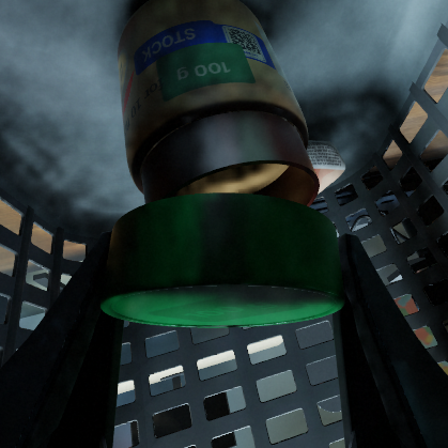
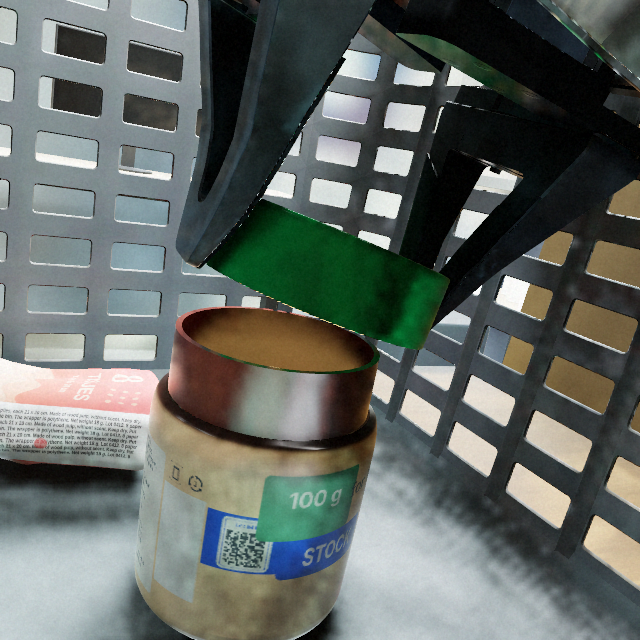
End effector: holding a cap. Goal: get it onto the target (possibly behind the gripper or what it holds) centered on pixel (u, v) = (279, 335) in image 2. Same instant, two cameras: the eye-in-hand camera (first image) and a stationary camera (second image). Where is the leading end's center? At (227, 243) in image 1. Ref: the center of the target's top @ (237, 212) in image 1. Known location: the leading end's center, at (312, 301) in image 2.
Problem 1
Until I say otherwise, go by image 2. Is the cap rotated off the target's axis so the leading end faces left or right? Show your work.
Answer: Leading end at (312, 301)
20 mm back along its center line: (339, 235)
If it were straight, that would be at (324, 231)
The difference has a component of 15.1 px right
At about 3.6 px/mm, that's 15.1 / 3.6 = 4.2 mm
Its back end leans asin(4.2 / 20) = 12° that way, so its leading end points left
Final answer: left

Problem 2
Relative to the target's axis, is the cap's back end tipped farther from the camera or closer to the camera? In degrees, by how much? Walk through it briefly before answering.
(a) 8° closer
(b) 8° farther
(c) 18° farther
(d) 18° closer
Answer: If it were straight, the cap would be seen about 77° from end-on
It's seen about 85° from end-on
Its back end leans 85 - 77 = 8° farther from the camera, so its leading end points closer to the camera
Final answer: b

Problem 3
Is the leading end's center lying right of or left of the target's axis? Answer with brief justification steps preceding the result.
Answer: Leading end at (312, 301), target at (279, 335)
Gap along the axis ≈ 11.8 mm
Pushed straight on, it lands at (304, 340)
Its miss has a component of 25.7 px right
Scale that way ≈ 3.47 px/mm
Offset = 25.7 / 3.47 = 7.4 mm
Final answer: right

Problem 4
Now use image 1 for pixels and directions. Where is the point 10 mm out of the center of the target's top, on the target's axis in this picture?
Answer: (245, 238)

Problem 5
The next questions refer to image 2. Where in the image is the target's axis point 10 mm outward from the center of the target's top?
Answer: (285, 302)

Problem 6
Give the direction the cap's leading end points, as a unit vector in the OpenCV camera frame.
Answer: [-0.38, 0.92, 0.11]

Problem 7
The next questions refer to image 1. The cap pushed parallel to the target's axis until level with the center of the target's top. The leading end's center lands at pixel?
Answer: (219, 211)
